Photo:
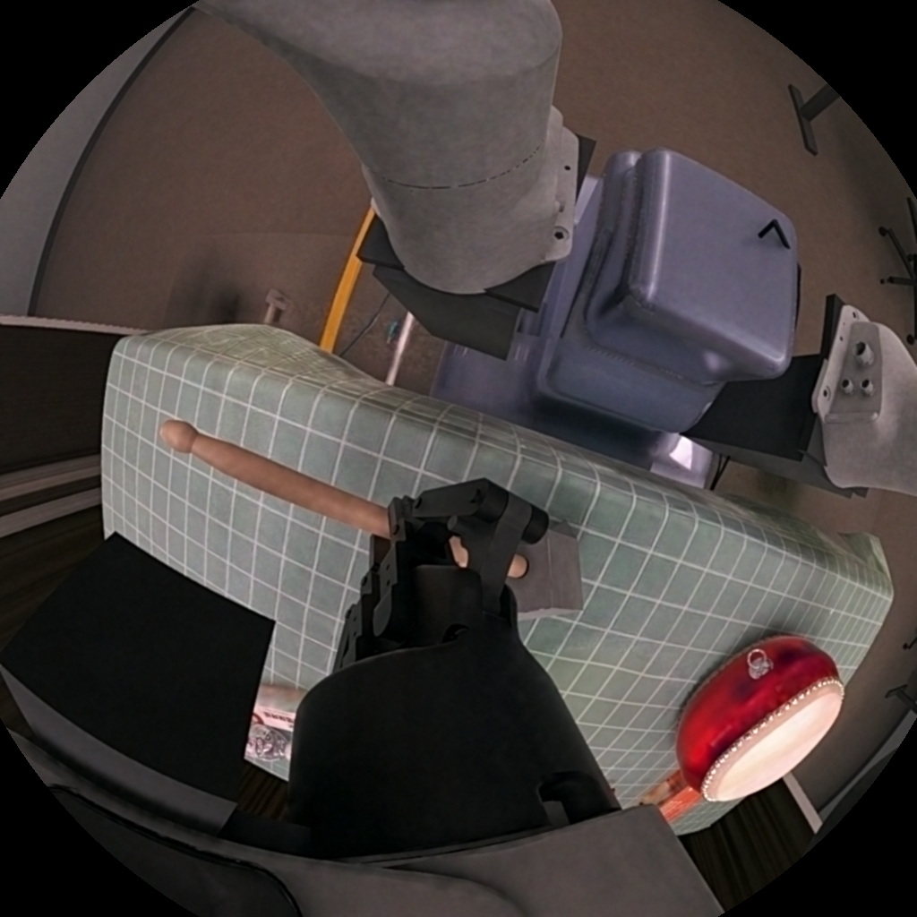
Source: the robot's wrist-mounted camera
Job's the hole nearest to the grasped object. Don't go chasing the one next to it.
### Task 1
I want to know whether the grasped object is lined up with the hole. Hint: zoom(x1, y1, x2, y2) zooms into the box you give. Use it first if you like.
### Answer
zoom(470, 510, 570, 610)
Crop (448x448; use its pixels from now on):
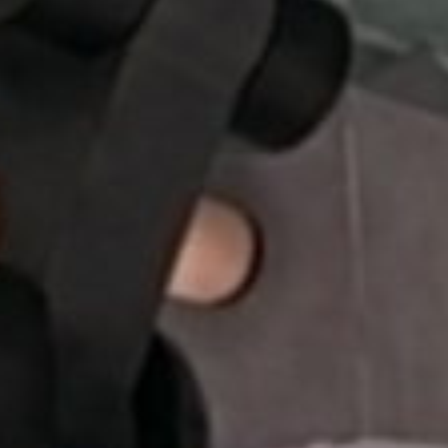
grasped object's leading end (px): (224, 256)
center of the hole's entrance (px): (225, 255)
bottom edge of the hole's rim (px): (213, 306)
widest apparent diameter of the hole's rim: 104 px
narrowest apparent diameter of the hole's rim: 73 px
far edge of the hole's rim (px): (190, 247)
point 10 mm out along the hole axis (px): (182, 246)
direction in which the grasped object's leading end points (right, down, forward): [0.76, 0.39, 0.52]
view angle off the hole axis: 45°
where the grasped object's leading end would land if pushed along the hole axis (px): (232, 258)
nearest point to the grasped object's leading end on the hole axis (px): (216, 253)
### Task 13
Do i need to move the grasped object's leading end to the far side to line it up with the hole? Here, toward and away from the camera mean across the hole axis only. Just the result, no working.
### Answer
yes
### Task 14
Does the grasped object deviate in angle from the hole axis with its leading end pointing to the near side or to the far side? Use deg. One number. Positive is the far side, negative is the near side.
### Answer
2
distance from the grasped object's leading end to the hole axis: 1.8 mm
